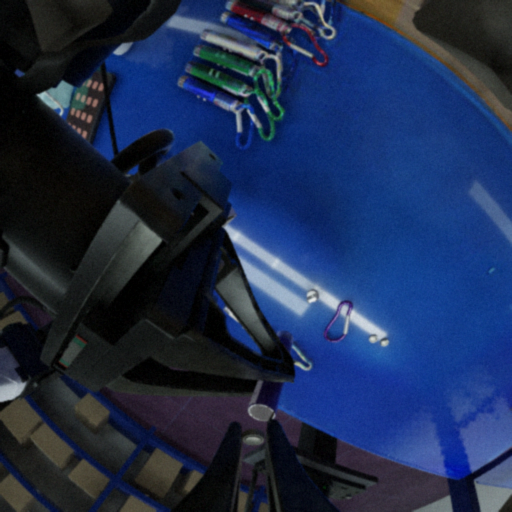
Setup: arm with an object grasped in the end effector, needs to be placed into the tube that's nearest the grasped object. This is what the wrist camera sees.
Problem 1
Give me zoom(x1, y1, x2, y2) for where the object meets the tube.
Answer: zoom(210, 360, 310, 460)
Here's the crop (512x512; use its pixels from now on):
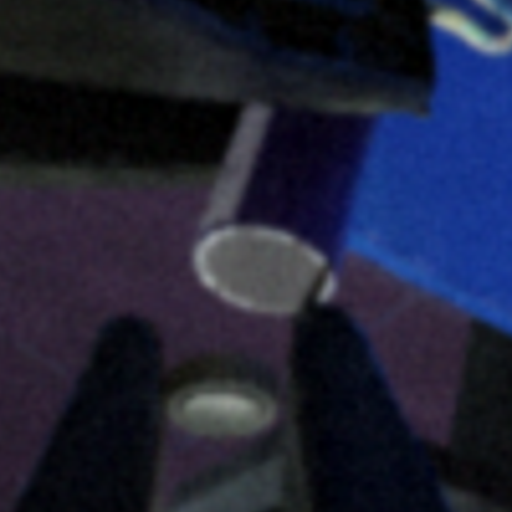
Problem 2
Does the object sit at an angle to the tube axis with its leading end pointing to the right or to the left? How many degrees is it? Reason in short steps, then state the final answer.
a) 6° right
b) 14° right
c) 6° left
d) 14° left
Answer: Leading end at (222, 380)
10 mm back along its center line: (220, 483)
If it were straight, that would be at (186, 481)
The difference has a component of 33.1 px to the right
At about 13.64 px/mm, that's 33.1 / 13.64 = 2.4 mm
Its tail end leans asin(2.4 / 10) = 14° that way, so its leading end points to the left
Final answer: d
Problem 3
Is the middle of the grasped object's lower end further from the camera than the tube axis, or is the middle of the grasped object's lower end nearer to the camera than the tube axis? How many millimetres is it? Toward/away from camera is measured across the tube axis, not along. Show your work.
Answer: Leading end at (222, 380), tube at (263, 271)
Gap along the axis ≈ 13.2 mm
Pushed straight in, it lands at (264, 260)
Its miss has a component of 9.8 px nearer to the camera
Scale that way ≈ 6.63 px/mm
Offset = 9.8 / 6.63 = 1.5 mm
Final answer: Nearer, 1.5 mm
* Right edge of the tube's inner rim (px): (324, 288)
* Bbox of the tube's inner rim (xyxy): [203, 232, 324, 307]
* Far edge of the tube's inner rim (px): (252, 303)
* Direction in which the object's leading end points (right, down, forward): [0.01, -0.27, 0.96]
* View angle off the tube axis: 54°
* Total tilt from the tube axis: 15°
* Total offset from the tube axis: 1.5 mm
